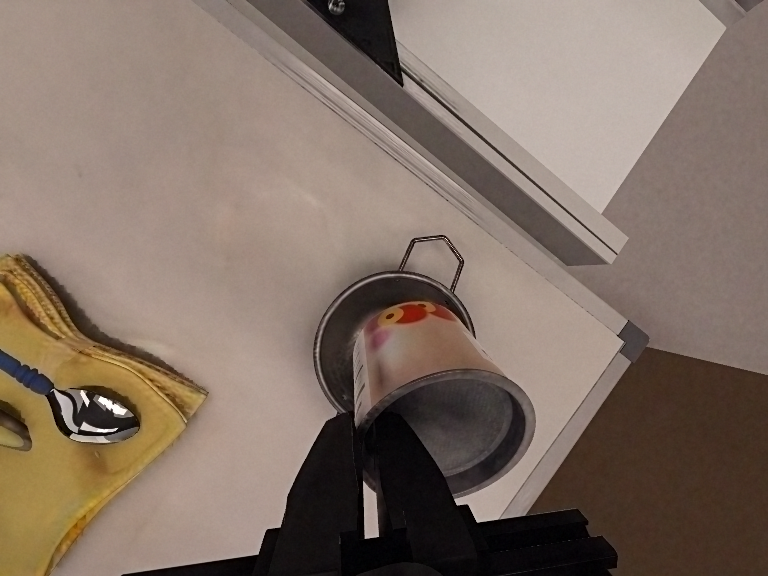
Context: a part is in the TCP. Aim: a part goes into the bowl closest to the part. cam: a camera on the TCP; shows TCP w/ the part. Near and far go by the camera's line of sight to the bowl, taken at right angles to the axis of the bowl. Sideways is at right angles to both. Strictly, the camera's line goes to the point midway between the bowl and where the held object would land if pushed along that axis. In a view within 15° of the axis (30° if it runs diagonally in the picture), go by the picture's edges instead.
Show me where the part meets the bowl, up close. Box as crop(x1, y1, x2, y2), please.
crop(210, 230, 550, 570)
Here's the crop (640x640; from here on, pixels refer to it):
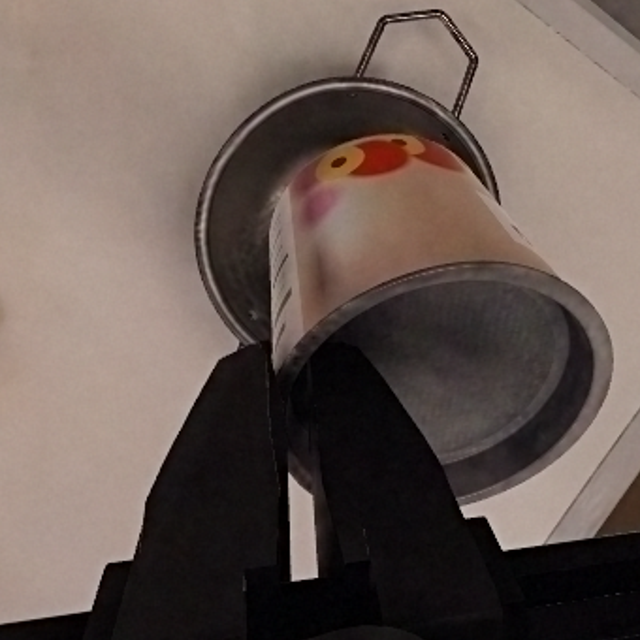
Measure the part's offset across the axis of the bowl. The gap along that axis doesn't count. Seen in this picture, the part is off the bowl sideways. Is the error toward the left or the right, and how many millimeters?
Toward the right, 7.0 mm
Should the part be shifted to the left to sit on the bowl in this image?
Yes
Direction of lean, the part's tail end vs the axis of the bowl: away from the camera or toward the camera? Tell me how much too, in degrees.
away, 19.4°
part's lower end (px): (378,231)
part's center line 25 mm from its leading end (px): (401,292)
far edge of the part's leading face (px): (421,302)
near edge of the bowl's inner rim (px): (283,106)
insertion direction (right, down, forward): [-0.08, -0.03, 1.00]
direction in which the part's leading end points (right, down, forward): [-0.13, -0.37, 0.92]
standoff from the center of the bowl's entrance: 0.0133 m
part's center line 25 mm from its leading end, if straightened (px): (397,260)
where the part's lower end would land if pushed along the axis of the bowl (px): (371,220)
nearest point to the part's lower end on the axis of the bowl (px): (358,244)
